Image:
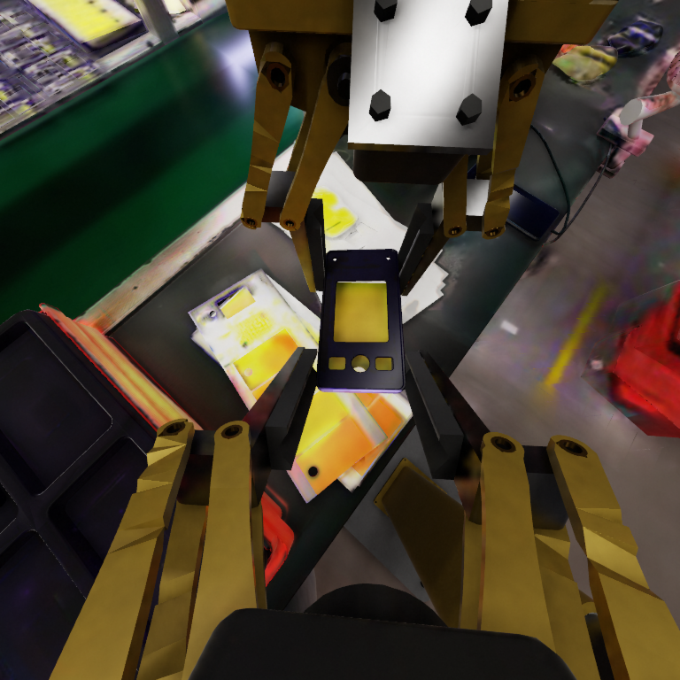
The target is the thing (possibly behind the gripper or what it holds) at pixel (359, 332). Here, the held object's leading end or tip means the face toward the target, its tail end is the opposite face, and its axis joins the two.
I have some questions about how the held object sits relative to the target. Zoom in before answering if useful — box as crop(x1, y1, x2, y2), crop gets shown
crop(250, 180, 510, 440)
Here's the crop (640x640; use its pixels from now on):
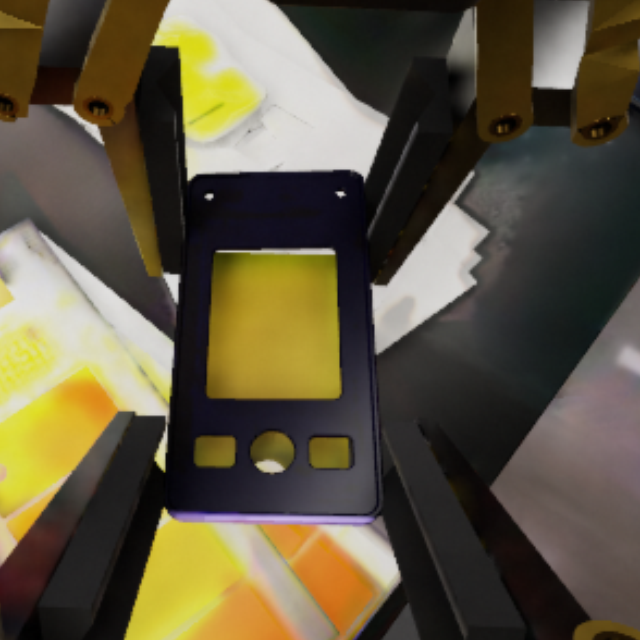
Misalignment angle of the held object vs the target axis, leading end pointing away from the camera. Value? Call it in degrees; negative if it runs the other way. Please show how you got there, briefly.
Leading end at [273, 335]
10 mm back along its center line: [273, 317]
If it were straight, that would be at [276, 320]
The difference has a component of 2.6 px away from the camera
At about 3.55 px/mm, that's 2.6 / 3.55 = 0.7 mm
Its tail end leans asin(0.7 / 10) = 4° that way, so its leading end points towards the camera
Final answer: -4
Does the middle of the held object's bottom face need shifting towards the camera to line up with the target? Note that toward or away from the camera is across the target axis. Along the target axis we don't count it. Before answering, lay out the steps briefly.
Leading end at [273, 335], target at [268, 376]
Gap along the axis ≈ 11.6 mm
Pushed straight on, it lands at [269, 350]
Its miss has a component of 25.6 px away from the camera
Scale that way ≈ 3.23 px/mm
Offset = 25.6 / 3.23 = 7.9 mm
Final answer: Yes
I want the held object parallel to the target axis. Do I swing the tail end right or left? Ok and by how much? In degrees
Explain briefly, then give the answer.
Leading end at [273, 335]
10 mm back along its center line: [273, 317]
If it were straight, that would be at [276, 320]
The difference has a component of 3.8 px left
At about 3.86 px/mm, that's 3.8 / 3.86 = 1.0 mm
Its tail end leans asin(1.0 / 10) = 6° that way, so its leading end points right
Final answer: 6 degrees right
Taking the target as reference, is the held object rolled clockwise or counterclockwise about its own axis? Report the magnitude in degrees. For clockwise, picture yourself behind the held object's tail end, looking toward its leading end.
0 degrees
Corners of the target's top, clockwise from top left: [195, 250], [343, 255], [352, 519], [183, 514]
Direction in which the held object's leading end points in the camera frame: [0.07, 0.38, 0.92]
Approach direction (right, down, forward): [-0.01, 0.29, 0.96]
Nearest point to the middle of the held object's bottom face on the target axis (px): [272, 362]
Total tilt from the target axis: 7 degrees
